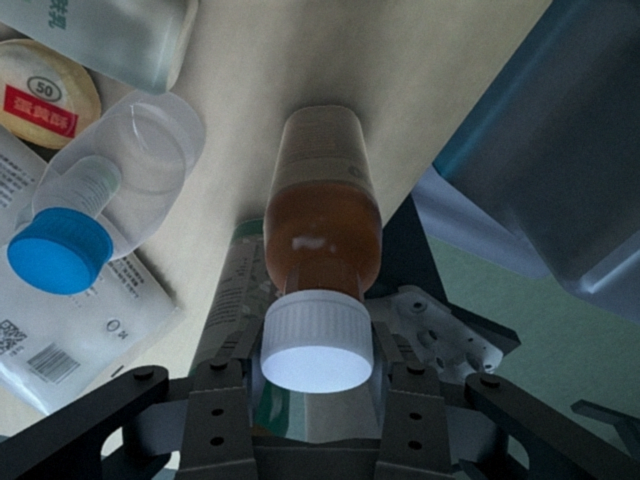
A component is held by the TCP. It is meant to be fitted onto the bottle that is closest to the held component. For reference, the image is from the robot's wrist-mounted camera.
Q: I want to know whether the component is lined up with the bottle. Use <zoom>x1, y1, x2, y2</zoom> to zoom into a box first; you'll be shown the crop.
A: <zoom>230, 230, 410, 410</zoom>
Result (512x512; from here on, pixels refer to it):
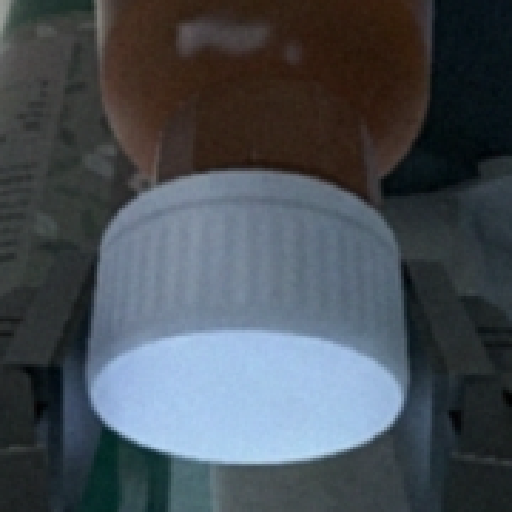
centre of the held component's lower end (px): (249, 250)
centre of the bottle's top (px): (265, 245)
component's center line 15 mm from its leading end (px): (247, 357)
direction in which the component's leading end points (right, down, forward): [0.01, -0.74, 0.67]
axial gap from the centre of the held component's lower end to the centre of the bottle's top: 5.7 mm
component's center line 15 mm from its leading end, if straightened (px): (248, 345)
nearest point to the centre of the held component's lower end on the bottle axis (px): (265, 278)
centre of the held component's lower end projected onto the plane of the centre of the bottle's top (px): (250, 217)
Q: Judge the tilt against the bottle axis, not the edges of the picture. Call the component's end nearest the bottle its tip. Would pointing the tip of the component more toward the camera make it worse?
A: Yes
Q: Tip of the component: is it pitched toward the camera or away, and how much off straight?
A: Toward, 10°
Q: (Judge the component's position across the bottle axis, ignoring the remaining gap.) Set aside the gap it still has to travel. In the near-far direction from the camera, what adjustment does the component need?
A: Move it farther from the camera.
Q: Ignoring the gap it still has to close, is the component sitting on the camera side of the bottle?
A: Yes
